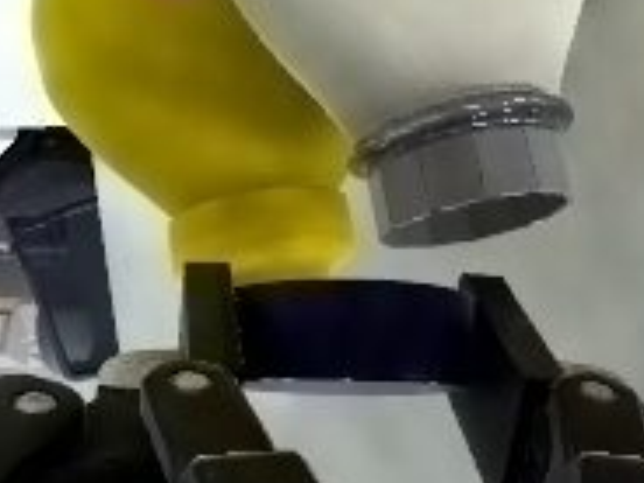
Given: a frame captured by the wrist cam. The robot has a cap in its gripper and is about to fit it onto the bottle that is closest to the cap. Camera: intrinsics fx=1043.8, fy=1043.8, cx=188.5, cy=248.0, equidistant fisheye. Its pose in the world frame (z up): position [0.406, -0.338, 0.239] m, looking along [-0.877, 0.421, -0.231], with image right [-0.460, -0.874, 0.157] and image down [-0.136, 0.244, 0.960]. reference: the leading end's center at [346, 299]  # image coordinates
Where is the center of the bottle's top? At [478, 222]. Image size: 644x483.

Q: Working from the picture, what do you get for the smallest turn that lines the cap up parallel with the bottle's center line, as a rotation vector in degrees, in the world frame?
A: [11, -3, 0]

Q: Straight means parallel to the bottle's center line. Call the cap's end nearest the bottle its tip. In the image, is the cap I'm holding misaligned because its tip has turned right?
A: Yes

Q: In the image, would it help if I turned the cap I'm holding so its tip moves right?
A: No

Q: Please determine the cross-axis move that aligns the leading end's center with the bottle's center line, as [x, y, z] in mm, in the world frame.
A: [-15.4, -20.8, 0.0]

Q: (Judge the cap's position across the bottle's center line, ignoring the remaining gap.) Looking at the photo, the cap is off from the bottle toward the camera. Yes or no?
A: Yes

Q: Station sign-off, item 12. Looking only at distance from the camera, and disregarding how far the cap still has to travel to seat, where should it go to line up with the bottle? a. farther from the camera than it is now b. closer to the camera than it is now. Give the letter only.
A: a

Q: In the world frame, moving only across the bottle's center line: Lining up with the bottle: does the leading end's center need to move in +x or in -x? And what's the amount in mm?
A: Unclear from this view: probably between 20.0 mm -x and 10.0 mm -x. I'd look again from closer, or from another side.

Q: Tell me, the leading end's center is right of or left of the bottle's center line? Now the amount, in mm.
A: left, 23.8 mm

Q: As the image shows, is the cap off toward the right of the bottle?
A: No
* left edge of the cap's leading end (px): [223, 299]
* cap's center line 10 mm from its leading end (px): [345, 361]
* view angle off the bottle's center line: 78°
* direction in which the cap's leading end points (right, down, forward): [0.04, -0.98, 0.19]
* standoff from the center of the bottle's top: 9.9 mm
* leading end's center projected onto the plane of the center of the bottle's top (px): [335, 239]
